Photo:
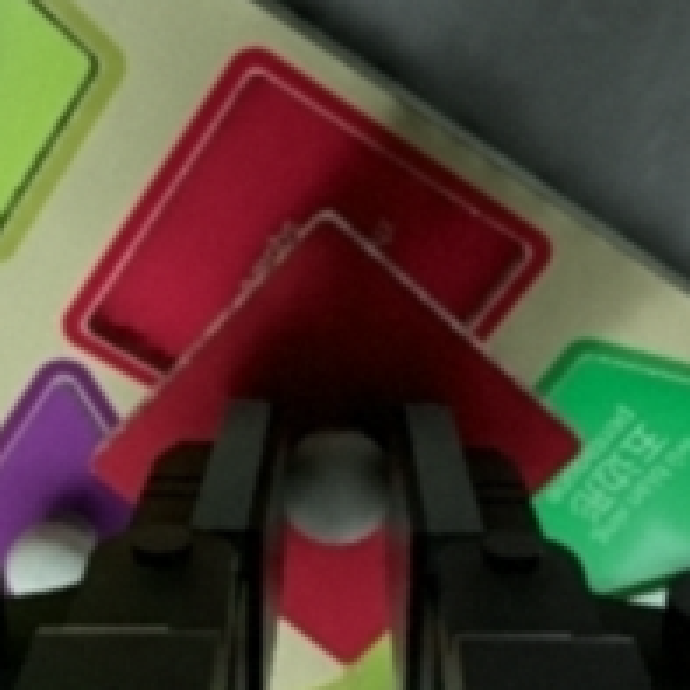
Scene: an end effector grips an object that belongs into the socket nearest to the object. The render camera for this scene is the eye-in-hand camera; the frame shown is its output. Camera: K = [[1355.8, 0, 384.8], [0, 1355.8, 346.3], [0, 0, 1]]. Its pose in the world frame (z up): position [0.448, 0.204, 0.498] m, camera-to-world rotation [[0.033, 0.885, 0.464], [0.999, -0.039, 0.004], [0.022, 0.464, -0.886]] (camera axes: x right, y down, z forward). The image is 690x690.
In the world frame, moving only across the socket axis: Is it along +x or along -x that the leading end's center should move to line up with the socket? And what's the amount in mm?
9.4 mm -x

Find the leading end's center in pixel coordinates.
x=337, y=445

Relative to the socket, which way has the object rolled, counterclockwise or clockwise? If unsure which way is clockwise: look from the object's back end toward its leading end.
Clockwise

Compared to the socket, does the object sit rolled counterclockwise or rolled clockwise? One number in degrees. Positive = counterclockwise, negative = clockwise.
-8

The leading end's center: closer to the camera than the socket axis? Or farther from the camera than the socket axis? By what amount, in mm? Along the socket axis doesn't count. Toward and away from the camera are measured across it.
9.0 mm farther

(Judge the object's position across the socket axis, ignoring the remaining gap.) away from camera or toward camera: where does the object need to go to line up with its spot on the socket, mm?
toward camera, 9.0 mm

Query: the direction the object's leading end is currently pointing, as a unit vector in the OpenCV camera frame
[-0.03, -0.36, 0.93]

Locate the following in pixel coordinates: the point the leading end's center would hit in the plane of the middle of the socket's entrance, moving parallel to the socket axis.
x=339, y=351

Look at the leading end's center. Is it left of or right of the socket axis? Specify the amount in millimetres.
5.0 mm right

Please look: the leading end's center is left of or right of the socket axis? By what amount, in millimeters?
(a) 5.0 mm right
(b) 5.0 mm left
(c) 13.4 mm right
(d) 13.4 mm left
a

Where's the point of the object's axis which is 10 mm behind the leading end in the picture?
x=337, y=483

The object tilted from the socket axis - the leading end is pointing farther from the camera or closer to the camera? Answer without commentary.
Farther

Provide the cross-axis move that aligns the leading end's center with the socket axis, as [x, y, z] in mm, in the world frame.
[-9.4, -4.2, 0.0]

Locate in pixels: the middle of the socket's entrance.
x=304, y=289

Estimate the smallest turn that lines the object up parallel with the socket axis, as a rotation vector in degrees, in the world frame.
[1, 6, 0]

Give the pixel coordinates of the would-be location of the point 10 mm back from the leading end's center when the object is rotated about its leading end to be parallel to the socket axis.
x=336, y=491

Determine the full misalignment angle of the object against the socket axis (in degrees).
6
